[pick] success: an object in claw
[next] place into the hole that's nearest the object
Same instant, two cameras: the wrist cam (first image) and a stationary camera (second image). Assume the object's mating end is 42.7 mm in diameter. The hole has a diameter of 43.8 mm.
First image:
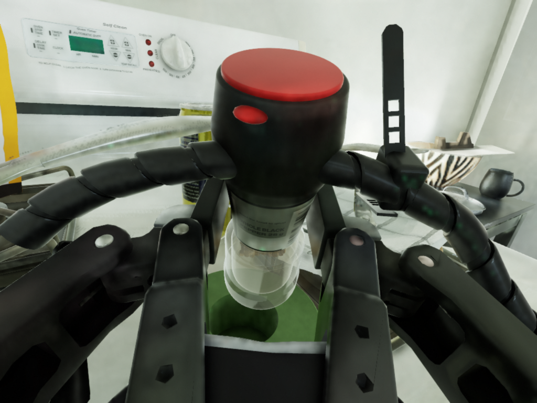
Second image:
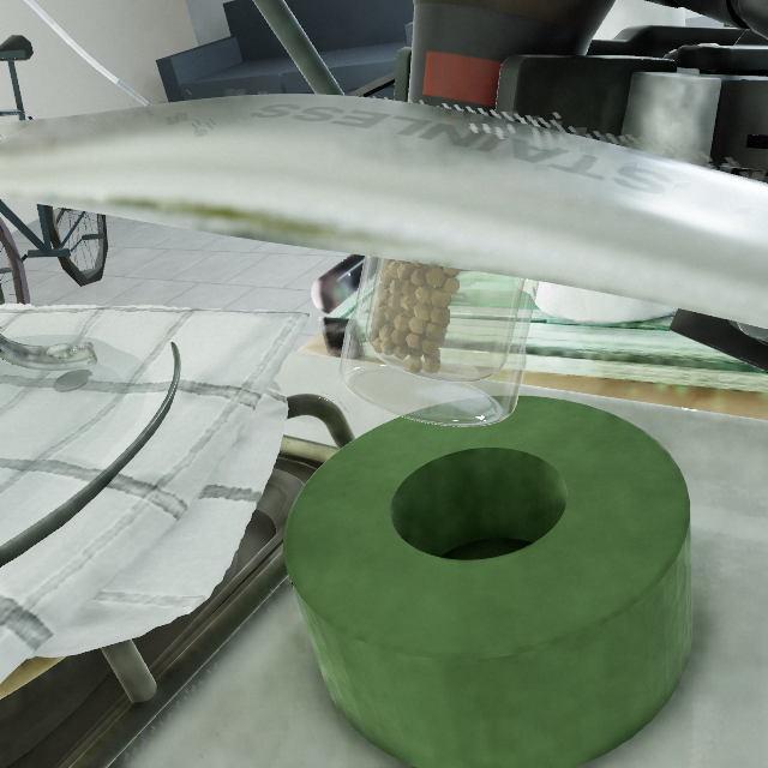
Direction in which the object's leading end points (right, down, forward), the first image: [-0.07, 0.68, 0.73]
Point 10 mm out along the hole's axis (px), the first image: [244, 304]
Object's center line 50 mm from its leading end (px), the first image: [266, 223]
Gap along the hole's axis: 28.4 mm
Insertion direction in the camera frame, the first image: [-0.08, 0.92, 0.39]
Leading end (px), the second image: [425, 394]
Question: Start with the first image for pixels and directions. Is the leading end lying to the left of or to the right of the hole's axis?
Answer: Right
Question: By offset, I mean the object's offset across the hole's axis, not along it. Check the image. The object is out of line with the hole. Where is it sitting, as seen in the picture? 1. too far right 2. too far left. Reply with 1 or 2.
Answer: 1
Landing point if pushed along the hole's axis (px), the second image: [444, 489]
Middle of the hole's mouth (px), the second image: [477, 498]
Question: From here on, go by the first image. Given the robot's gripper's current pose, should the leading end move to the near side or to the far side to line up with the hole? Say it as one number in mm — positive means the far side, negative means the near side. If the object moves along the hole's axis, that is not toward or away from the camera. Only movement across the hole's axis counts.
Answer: -4.4
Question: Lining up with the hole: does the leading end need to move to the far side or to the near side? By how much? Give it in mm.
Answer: Near side, 4.4 mm
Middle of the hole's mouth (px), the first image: [243, 316]
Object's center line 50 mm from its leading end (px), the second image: [470, 181]
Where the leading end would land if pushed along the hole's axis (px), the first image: [257, 311]
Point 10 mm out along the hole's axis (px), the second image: [471, 466]
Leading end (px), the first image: [260, 275]
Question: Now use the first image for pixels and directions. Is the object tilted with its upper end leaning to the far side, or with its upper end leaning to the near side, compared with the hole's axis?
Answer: Near side
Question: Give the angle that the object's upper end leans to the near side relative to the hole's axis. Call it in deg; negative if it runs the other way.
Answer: 24
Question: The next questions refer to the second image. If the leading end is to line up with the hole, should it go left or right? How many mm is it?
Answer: Right, 7.6 mm
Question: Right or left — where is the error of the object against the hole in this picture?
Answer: Left
